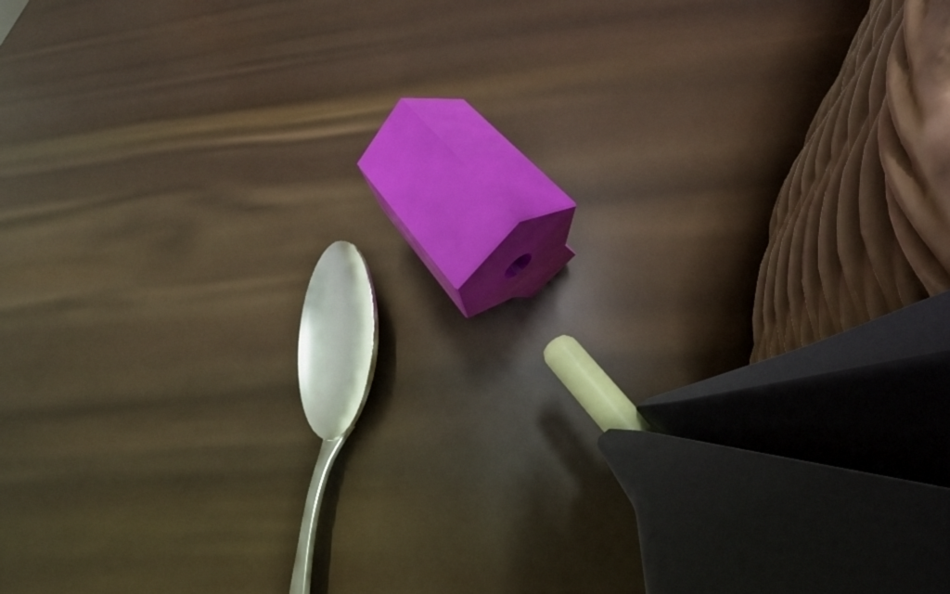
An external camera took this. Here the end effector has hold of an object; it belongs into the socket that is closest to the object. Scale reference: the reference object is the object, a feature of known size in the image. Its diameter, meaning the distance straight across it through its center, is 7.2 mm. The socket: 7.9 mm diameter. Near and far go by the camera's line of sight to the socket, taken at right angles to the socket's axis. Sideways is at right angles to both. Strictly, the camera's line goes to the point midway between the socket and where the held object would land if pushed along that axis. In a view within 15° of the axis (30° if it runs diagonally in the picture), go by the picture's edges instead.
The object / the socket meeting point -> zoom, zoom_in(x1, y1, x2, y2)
zoom_in(360, 180, 640, 460)
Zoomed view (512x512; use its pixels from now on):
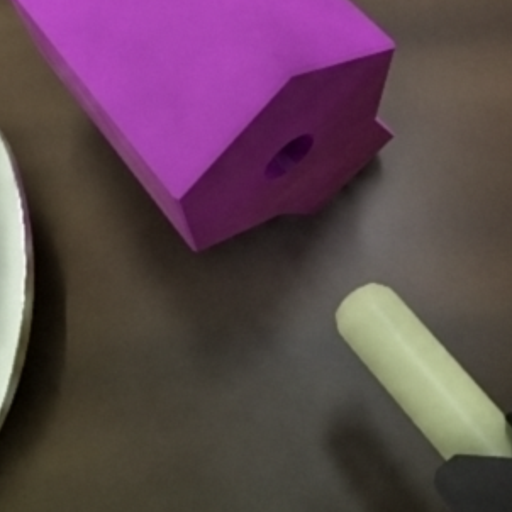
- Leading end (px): [352, 296]
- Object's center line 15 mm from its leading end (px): [450, 410]
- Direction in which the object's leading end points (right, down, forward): [-0.56, -0.70, 0.45]
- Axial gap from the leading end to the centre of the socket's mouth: 18.2 mm
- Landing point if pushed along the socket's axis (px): [251, 178]
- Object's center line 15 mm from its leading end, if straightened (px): [450, 410]
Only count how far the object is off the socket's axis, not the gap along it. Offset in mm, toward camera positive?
3.1 mm
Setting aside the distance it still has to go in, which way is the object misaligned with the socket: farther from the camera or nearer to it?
Nearer
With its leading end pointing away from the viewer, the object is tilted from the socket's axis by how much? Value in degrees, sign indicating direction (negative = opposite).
6
